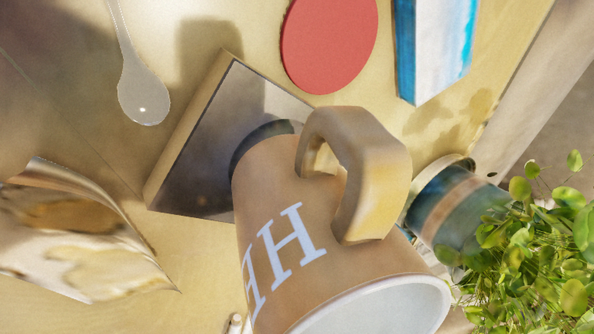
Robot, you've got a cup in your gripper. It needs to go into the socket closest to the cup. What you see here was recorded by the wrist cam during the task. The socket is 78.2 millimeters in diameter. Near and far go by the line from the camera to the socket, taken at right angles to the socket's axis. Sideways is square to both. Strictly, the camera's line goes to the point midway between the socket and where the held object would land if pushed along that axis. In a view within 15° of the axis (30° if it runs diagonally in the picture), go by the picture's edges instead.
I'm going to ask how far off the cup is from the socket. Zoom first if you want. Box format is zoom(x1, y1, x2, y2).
zoom(120, 34, 420, 334)
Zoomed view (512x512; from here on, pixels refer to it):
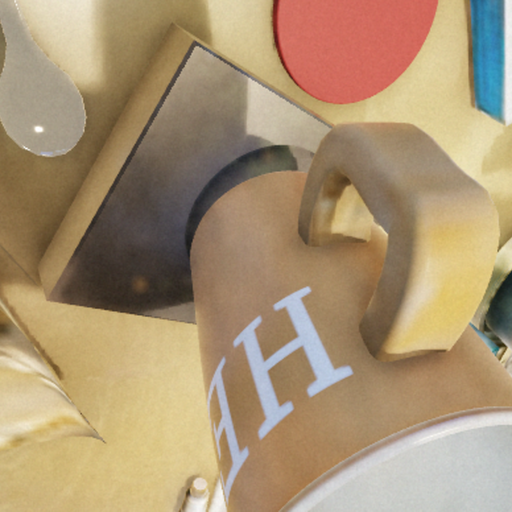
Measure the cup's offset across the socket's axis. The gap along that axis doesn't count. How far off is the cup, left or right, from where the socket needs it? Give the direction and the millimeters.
3 mm left
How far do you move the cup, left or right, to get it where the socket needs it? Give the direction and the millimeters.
3 mm right
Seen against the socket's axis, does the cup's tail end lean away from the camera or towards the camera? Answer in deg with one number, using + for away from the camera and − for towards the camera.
-8
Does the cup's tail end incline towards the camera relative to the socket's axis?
yes
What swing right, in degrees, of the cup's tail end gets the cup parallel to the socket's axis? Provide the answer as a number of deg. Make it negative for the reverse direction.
9
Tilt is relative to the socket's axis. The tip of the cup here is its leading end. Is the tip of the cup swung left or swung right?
It's swung right.
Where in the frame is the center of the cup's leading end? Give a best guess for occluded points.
[275, 244]
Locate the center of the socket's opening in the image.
[265, 221]
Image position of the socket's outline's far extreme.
[299, 262]
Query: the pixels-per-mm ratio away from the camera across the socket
1.5
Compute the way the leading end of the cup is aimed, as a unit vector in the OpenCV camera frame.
[-0.32, -0.55, 0.77]
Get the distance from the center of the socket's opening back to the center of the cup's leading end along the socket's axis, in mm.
18 mm
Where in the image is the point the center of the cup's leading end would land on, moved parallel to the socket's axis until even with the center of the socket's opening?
[257, 222]
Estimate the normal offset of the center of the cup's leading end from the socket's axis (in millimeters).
4 mm
